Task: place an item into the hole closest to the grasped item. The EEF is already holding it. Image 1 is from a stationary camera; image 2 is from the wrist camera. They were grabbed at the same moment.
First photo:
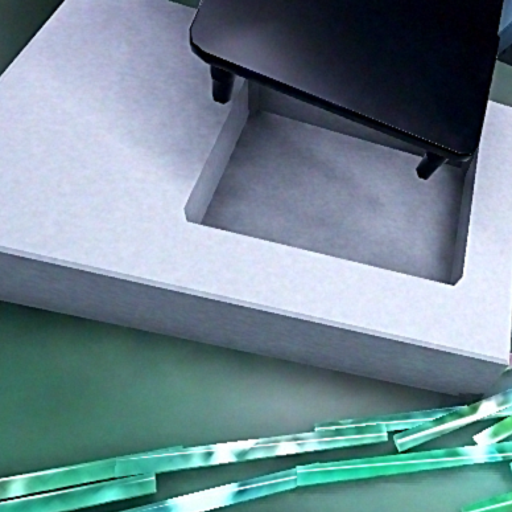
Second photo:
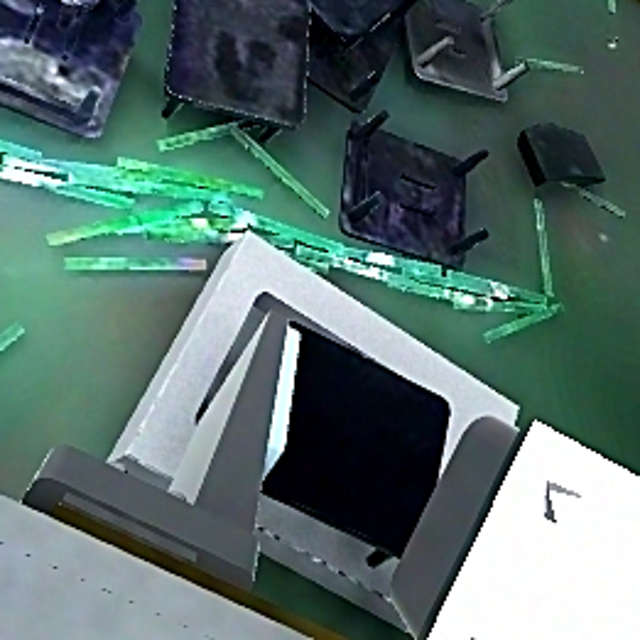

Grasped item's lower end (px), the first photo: (348, 72)
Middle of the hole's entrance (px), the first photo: (350, 171)
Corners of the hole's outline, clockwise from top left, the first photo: (251, 66), (480, 134), (461, 288), (177, 219)
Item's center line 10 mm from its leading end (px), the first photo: (361, 36)
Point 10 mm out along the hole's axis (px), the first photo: (357, 131)
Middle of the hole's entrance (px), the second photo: (308, 401)
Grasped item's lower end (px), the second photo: (316, 466)
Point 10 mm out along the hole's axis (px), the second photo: (328, 392)
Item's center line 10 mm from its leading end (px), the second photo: (334, 447)
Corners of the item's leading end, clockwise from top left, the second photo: (260, 371), (406, 445), (377, 570), (210, 491)
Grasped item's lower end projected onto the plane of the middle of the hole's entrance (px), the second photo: (299, 471)
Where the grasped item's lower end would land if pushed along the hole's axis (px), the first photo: (343, 106)
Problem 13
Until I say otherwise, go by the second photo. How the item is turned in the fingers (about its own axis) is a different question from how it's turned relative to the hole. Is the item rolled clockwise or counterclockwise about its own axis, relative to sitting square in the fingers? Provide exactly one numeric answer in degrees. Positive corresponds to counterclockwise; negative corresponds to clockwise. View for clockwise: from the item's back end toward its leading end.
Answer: -1
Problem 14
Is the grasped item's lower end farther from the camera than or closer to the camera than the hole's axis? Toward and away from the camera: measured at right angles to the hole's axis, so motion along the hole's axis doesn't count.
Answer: Closer
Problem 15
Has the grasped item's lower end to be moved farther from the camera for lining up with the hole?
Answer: Yes
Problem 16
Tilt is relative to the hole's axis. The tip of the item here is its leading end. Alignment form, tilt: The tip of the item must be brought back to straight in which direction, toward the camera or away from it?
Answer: The tip must be brought back 3° away from the camera.
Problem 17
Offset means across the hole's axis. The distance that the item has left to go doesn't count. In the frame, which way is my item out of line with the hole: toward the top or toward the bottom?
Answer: bottom
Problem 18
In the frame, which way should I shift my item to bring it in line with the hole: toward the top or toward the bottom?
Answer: top
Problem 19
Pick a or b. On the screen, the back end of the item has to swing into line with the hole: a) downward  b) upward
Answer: a
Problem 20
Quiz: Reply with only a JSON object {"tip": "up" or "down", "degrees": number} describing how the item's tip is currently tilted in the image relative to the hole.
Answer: {"tip": "down", "degrees": 15}
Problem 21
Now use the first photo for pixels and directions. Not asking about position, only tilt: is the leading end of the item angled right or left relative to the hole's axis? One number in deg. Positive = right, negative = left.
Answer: -7
